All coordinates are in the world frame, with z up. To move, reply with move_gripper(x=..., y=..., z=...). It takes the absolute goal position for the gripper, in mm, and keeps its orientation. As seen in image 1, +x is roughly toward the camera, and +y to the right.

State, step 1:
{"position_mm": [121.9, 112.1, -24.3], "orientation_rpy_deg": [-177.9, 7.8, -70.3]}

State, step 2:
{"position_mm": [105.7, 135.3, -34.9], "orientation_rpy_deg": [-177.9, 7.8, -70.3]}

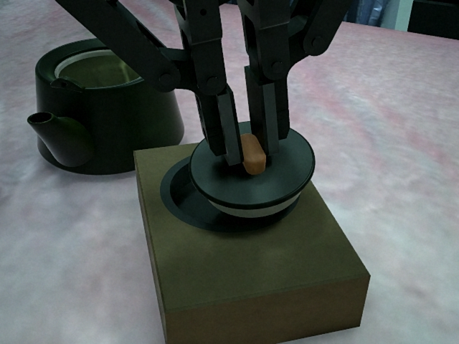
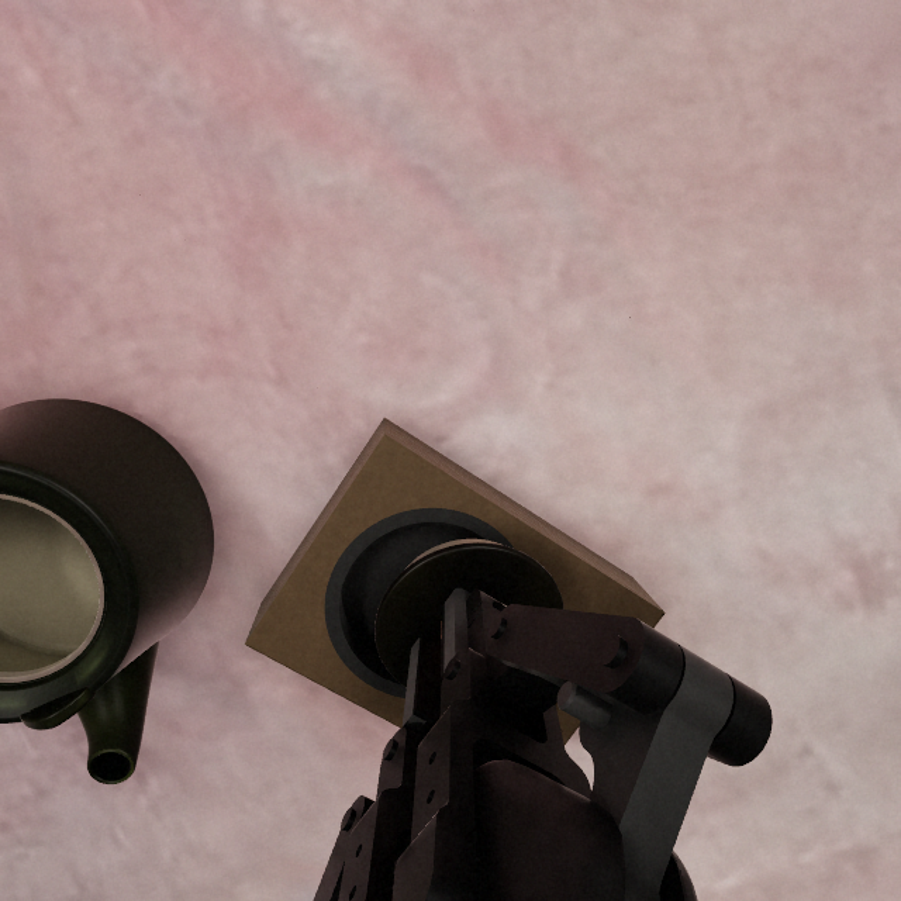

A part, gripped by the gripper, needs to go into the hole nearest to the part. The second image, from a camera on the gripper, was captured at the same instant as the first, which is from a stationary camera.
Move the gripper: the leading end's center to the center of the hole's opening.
move_gripper(x=102.2, y=123.9, z=-41.7)
